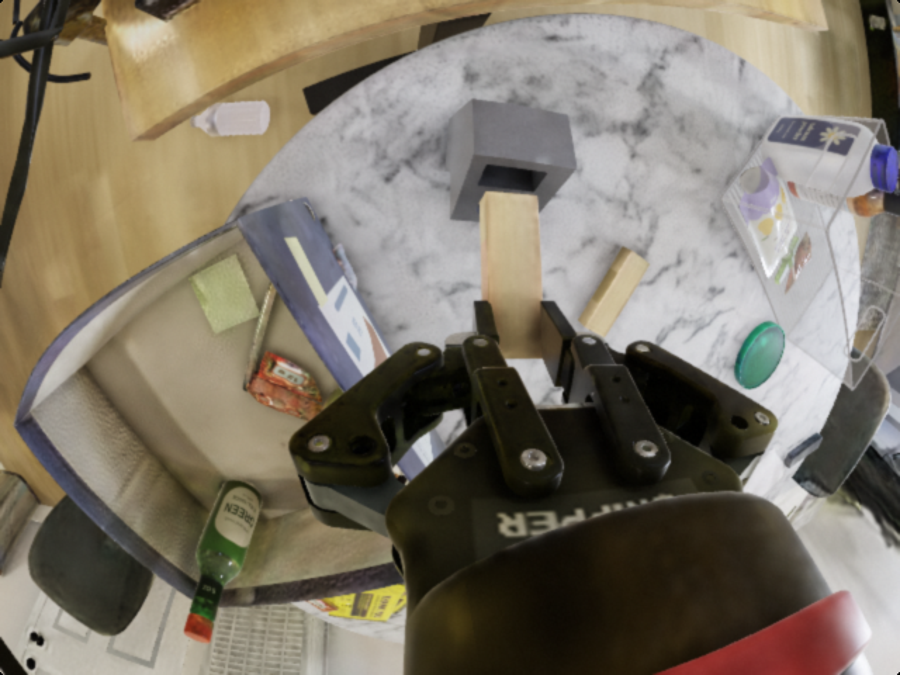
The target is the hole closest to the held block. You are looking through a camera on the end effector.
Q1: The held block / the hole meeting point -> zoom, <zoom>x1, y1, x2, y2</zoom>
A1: <zoom>340, 110, 630, 400</zoom>
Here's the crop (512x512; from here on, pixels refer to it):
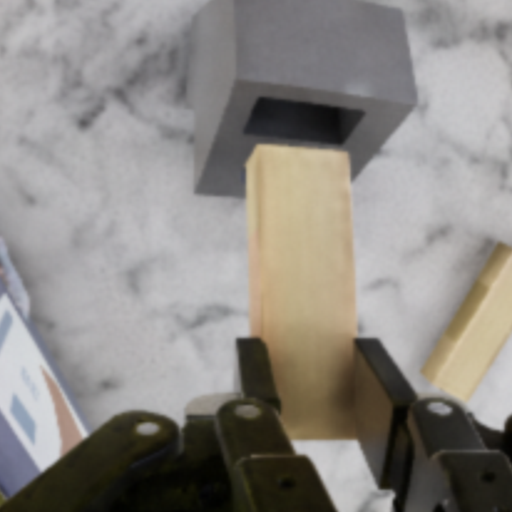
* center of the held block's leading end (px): (296, 157)
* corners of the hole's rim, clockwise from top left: (258, 96), (367, 111), (342, 145), (241, 134)
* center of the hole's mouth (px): (303, 122)
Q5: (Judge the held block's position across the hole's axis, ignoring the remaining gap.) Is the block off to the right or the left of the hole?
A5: It's off to the left.
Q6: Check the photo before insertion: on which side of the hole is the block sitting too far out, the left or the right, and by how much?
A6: The left, 2.5 mm
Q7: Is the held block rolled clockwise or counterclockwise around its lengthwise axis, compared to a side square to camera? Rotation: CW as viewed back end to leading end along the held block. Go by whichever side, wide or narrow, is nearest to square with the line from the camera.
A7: clockwise
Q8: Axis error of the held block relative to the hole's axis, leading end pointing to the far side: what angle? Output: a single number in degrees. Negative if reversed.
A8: -7
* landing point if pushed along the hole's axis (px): (293, 122)
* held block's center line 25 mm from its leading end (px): (300, 247)
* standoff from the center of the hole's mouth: 11.0 mm
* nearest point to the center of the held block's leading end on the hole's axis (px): (305, 157)
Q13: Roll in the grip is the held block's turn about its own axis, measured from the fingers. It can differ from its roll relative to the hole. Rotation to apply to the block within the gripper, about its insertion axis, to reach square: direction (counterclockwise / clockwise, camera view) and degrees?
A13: counterclockwise, 7°
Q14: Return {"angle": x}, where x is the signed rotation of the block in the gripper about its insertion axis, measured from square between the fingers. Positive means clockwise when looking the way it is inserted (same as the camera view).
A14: {"angle": 7}
